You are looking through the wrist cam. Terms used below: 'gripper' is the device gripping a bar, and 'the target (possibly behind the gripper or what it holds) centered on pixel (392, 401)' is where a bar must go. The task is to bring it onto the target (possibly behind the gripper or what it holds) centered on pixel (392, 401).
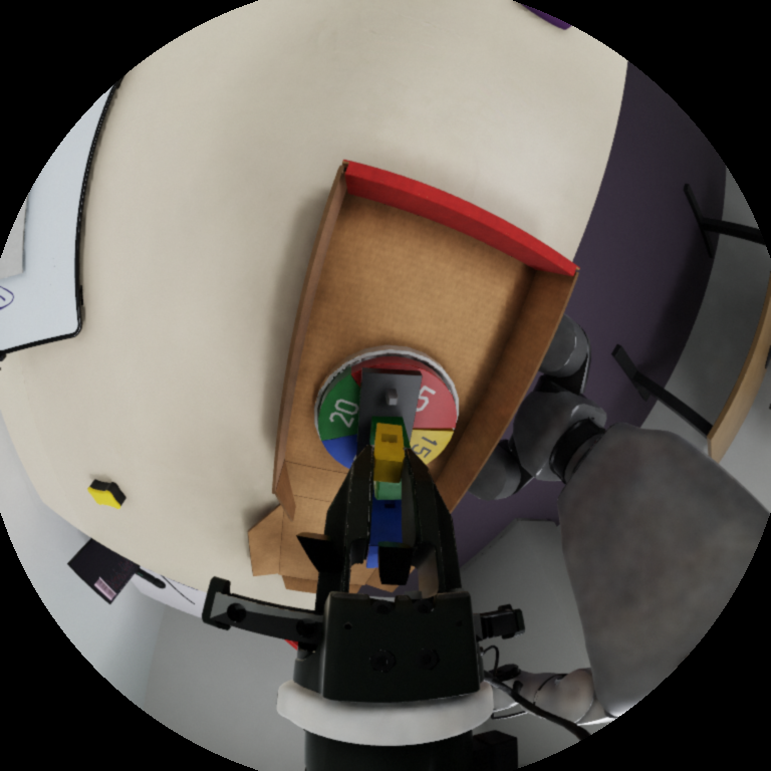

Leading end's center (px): (387, 434)
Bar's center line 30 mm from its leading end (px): (387, 461)
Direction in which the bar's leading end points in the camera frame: [0.01, -0.26, 0.96]
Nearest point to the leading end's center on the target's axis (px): (398, 423)
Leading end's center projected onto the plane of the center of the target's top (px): (383, 412)

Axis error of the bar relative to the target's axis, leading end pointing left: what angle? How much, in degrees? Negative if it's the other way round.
-4

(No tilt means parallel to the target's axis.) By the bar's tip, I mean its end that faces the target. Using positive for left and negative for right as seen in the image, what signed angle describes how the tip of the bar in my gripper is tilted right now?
-4°

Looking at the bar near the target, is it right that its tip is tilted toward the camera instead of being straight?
No

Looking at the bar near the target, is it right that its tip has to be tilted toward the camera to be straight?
Yes

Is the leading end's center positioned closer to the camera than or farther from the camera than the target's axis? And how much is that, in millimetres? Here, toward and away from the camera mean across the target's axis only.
Farther, 6.5 mm

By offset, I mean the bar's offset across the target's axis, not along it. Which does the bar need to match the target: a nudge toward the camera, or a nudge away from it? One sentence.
It needs a nudge toward the camera.
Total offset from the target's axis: 9.5 mm
